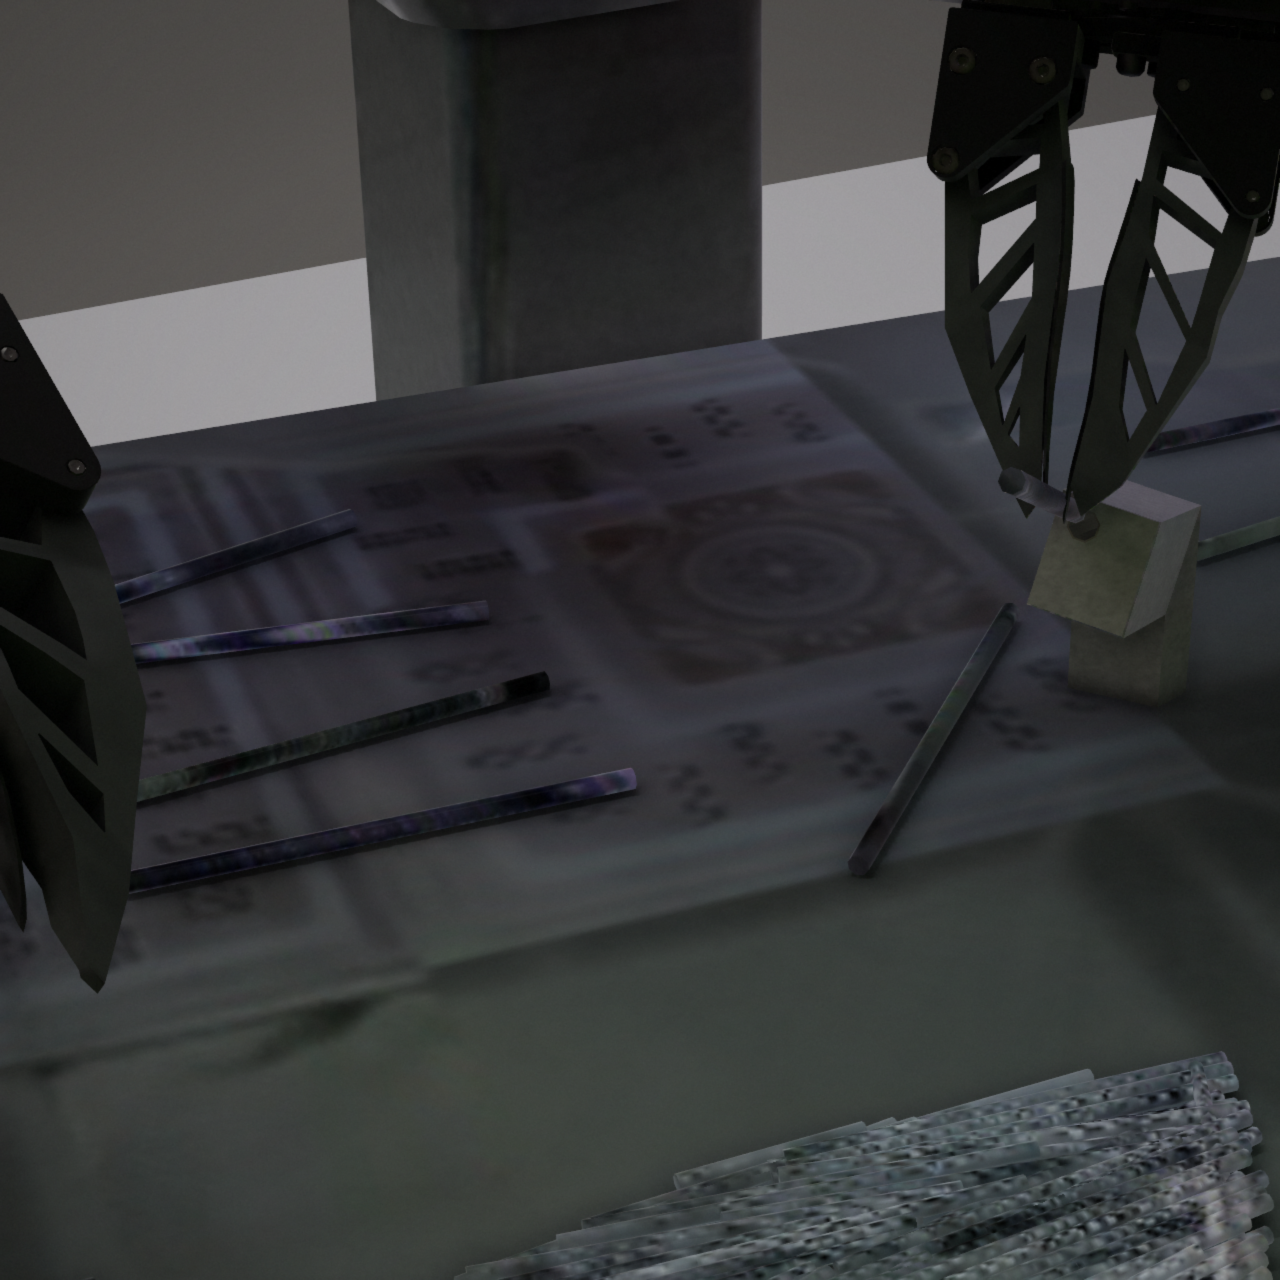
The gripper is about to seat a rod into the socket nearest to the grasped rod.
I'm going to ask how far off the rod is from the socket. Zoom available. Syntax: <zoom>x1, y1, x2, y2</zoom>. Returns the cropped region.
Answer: <zoom>1010, 440, 1130, 560</zoom>
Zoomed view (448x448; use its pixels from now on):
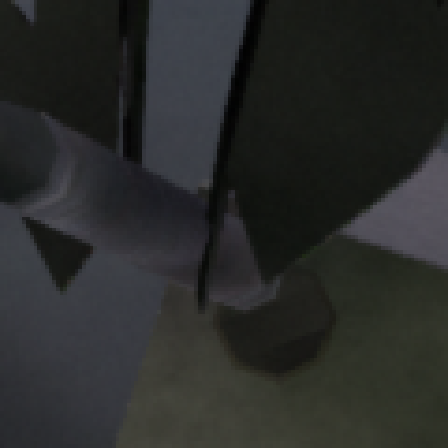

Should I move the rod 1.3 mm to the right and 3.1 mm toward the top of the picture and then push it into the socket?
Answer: No. That move goes the wrong way. Swing the rod's rear end 7 degrees to the left and 8 degrees toward the bottom of the picture, pivoting on its leading end. Move the rod 1.3 mm to the right and 3.1 mm toward the bottom of the picture. Then guide it straight in.
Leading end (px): (242, 268)
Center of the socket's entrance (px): (274, 319)
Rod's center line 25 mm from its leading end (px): (197, 246)
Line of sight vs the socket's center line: 14 degrees
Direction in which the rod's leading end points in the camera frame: [0.24, 0.01, 0.97]
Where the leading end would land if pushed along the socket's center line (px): (253, 264)
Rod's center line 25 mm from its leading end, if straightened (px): (135, 307)
